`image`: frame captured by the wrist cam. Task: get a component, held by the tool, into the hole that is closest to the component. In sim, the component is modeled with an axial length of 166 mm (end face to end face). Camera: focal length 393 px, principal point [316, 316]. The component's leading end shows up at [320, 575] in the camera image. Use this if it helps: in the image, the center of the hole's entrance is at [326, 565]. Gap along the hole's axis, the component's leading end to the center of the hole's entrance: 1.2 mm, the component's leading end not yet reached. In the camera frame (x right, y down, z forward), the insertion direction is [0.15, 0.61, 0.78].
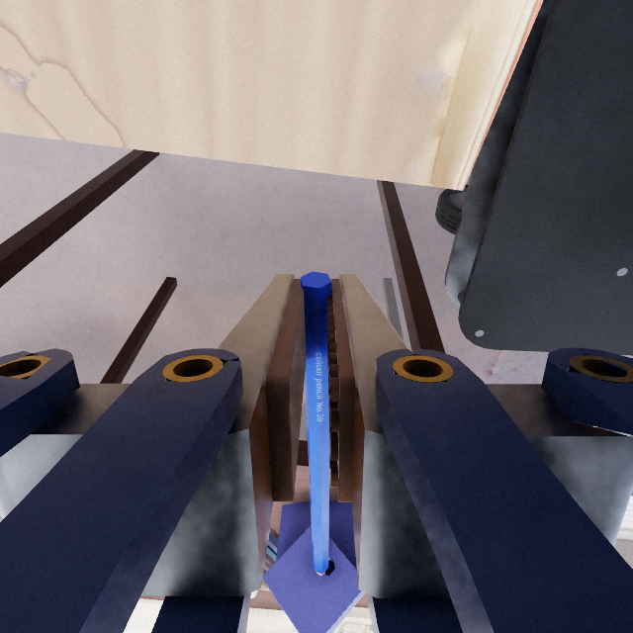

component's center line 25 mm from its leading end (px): [320, 552]
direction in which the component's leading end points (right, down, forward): [0.01, 0.80, 0.60]
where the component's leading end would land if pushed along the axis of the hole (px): [321, 575]
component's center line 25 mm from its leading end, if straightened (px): [312, 570]

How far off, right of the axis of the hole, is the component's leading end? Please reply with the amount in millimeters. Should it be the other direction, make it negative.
-2.7

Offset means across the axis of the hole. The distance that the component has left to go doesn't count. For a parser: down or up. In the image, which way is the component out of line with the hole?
down

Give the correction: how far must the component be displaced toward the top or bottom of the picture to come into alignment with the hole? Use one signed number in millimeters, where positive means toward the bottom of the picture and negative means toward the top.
-4.2 mm

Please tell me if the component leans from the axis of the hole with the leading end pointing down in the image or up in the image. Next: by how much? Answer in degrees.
15.3 degrees down

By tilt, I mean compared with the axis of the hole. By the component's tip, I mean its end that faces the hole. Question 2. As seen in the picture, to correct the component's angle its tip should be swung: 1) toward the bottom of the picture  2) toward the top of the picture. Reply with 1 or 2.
2

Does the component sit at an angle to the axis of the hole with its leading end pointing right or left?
left

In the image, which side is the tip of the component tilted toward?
Left
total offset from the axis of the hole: 5.0 mm
